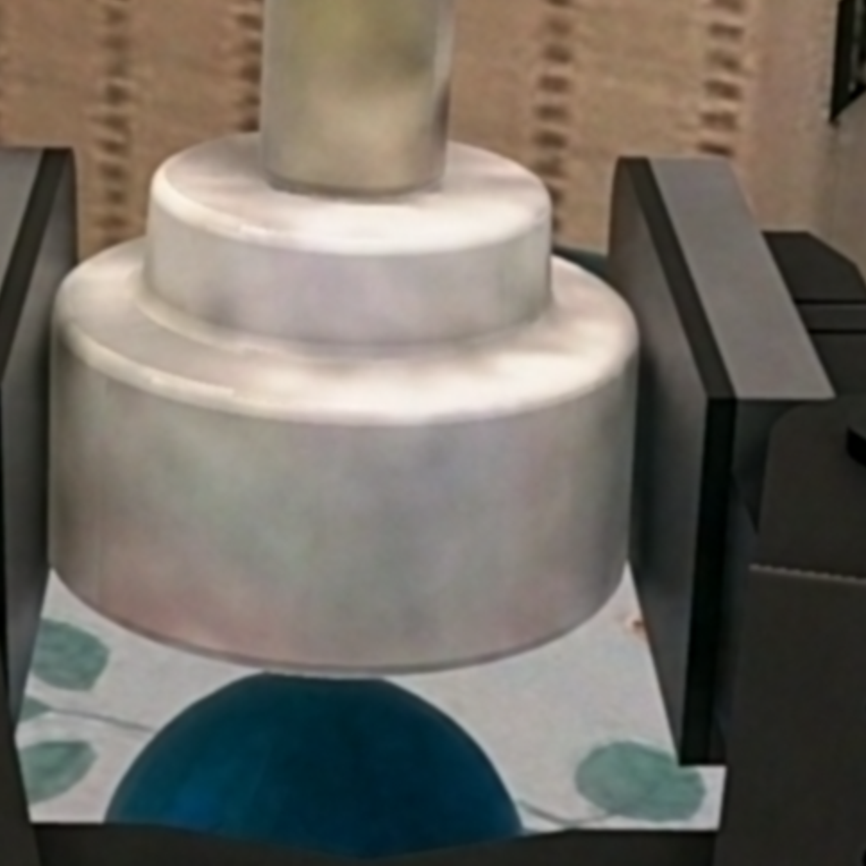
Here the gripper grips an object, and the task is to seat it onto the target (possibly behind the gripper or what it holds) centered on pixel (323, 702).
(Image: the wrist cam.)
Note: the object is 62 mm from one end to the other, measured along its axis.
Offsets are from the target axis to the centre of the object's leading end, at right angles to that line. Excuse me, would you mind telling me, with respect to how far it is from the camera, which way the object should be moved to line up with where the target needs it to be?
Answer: Farther from the camera
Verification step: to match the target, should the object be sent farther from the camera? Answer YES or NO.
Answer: YES
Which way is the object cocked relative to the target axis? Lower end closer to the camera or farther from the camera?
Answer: closer
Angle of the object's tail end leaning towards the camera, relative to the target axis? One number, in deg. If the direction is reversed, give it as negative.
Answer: -4
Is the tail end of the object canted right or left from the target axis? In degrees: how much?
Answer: 0°
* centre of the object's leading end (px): (334, 548)
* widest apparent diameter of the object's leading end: 583 px
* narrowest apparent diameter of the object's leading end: 244 px
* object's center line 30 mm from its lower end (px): (357, 81)
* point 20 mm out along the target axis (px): (338, 424)
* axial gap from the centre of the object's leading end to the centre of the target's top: 1.4 cm
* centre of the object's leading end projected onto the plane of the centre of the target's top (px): (323, 739)
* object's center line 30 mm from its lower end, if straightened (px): (359, 92)
